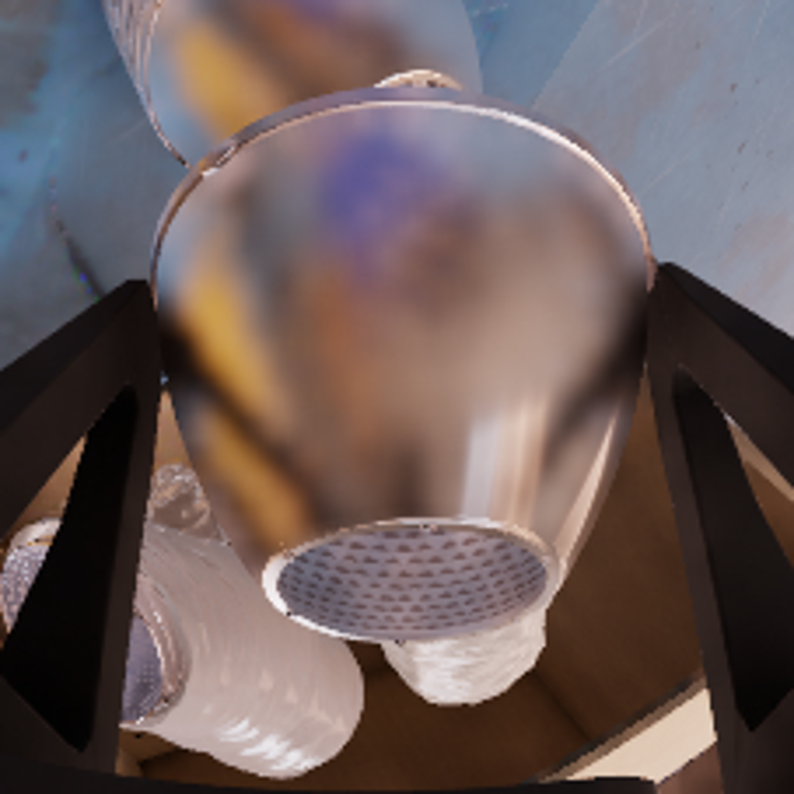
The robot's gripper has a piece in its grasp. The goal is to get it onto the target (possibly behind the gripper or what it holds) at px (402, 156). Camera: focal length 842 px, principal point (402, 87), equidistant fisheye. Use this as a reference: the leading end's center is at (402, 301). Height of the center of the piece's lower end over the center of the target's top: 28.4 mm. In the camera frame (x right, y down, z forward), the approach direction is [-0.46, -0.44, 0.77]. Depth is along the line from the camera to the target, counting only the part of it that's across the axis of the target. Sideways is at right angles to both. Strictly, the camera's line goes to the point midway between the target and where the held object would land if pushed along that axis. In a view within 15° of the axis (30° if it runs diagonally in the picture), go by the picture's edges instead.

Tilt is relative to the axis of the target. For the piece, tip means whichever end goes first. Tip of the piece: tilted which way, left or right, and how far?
23° to the right
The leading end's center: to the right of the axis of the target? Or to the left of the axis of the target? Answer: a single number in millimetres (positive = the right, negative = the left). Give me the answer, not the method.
-14
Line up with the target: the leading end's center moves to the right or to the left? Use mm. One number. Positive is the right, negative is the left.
14
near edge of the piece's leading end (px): (266, 113)
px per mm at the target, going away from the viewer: 4.3
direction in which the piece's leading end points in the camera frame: [-0.02, -0.51, 0.86]
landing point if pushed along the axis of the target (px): (322, 194)
